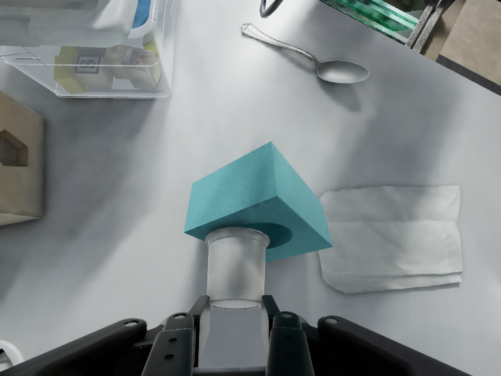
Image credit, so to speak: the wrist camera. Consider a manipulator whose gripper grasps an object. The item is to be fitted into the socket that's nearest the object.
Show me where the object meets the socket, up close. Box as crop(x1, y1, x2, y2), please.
crop(130, 146, 360, 376)
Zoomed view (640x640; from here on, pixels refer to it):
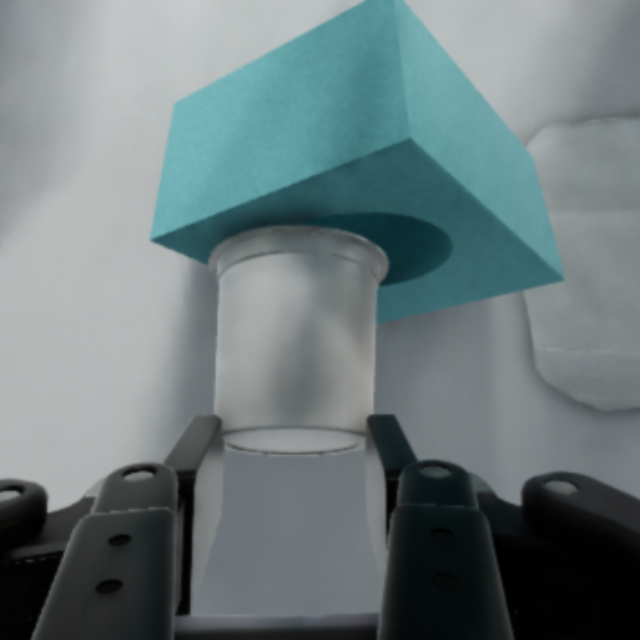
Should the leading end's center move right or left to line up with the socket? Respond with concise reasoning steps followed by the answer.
Leading end at (299, 266), socket at (359, 255)
Gap along the axis ≈ 4.1 mm
Pushed straight in, it lands at (299, 253)
Its miss has a component of 59.7 px left
Scale that way ≈ 3.46 px/mm
Offset = 59.7 / 3.46 = 17.3 mm
=> right
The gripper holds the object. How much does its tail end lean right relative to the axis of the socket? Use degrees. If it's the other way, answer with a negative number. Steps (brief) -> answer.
Leading end at (299, 266)
30 mm back along its center line: (295, 380)
If it were straight, that would be at (297, 381)
The difference has a component of 1.9 px left
At about 3.98 px/mm, that's 1.9 / 3.98 = 0.5 mm
Its tail end leans asin(0.5 / 30) = 1° that way, so its leading end points right
=> -1
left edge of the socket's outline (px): (266, 256)
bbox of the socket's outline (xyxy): [266, 212, 452, 287]
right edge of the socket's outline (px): (451, 253)
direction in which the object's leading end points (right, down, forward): [-0.01, -0.78, 0.62]
